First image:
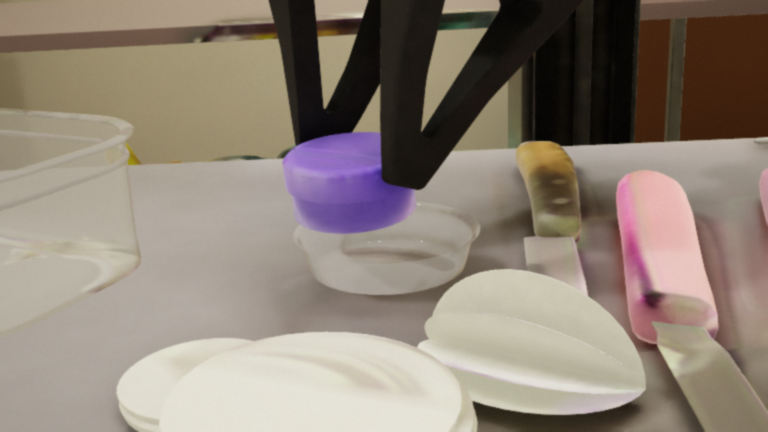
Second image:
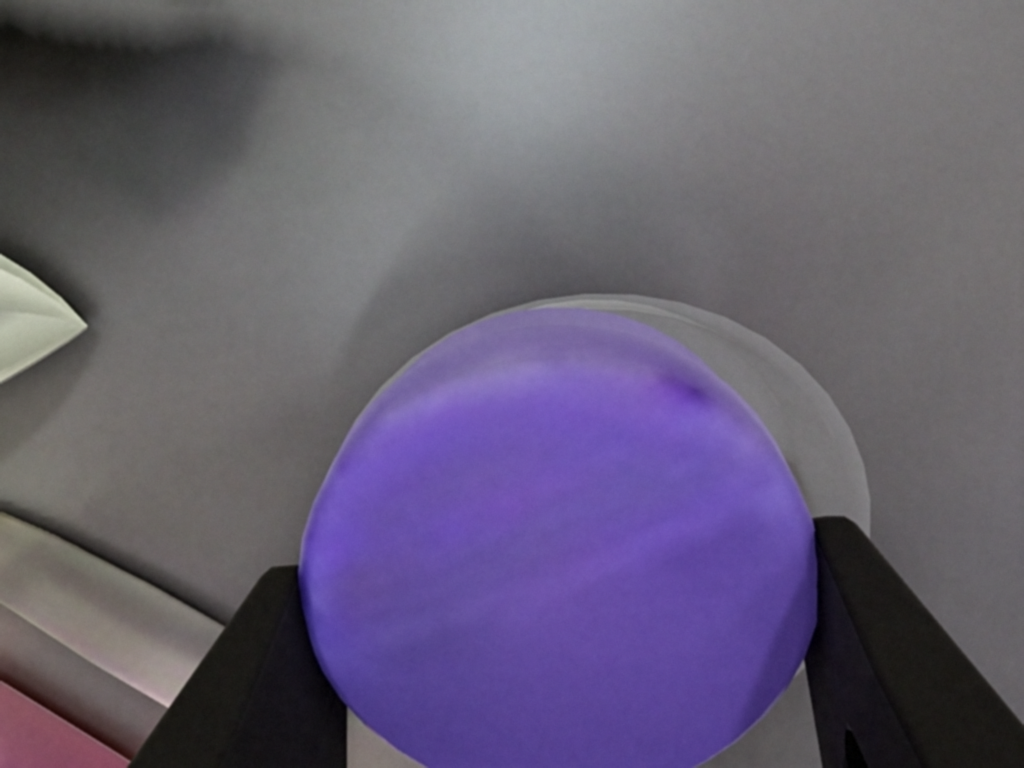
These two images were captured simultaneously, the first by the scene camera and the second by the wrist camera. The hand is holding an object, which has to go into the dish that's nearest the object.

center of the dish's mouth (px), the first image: (386, 230)
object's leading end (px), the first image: (355, 209)
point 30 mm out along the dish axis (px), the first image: (382, 139)
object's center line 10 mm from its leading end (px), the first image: (351, 178)
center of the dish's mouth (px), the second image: (594, 549)
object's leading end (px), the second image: (557, 495)
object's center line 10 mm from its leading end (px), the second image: (556, 550)
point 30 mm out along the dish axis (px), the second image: (619, 757)
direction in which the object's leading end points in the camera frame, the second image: [0.05, -0.36, 0.93]
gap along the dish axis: 11 mm
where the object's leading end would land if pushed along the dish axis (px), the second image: (553, 439)
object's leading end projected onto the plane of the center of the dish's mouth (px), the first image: (357, 243)
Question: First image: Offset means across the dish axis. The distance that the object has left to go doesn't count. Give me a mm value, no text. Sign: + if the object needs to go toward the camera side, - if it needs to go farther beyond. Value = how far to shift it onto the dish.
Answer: -11
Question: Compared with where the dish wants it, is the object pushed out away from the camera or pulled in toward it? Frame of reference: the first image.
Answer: Pulled in
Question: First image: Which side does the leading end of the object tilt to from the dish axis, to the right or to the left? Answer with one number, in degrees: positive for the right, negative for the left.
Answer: 2
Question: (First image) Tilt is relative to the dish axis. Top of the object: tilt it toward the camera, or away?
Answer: Away
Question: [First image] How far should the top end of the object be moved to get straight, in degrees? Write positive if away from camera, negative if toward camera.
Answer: +4°
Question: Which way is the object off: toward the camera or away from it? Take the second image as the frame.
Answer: Toward the camera, 14 mm.
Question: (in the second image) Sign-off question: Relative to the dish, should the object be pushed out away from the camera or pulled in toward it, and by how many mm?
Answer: Out away from the camera, 14 mm
